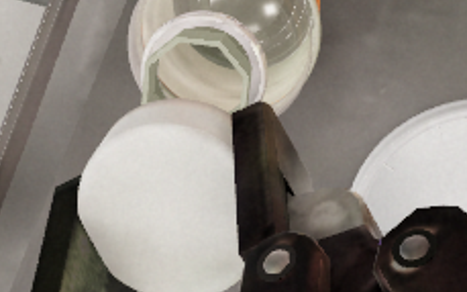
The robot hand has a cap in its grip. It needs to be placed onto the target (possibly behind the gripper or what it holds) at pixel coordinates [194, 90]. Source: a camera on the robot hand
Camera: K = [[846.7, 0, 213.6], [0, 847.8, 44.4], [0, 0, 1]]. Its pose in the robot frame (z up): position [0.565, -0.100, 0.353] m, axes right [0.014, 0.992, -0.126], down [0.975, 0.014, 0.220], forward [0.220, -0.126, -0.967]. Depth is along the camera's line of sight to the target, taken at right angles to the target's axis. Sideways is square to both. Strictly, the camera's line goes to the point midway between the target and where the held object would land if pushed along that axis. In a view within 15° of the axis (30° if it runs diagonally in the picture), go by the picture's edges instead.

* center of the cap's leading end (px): (184, 183)
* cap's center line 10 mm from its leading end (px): (172, 206)
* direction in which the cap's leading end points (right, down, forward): [0.16, -0.26, 0.95]
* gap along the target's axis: 58 mm
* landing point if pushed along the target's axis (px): (220, 97)
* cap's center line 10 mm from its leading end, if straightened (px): (175, 204)
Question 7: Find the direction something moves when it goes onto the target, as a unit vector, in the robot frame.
[0.00, 0.00, -1.00]
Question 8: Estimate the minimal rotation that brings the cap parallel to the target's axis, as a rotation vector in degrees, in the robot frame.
[-2, -2, 0]
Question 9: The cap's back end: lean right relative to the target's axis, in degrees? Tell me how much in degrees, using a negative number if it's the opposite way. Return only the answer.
-1
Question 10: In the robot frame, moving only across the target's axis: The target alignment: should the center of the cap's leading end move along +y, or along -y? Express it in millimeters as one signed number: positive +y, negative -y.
-7
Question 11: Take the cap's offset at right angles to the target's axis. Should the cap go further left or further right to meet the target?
left
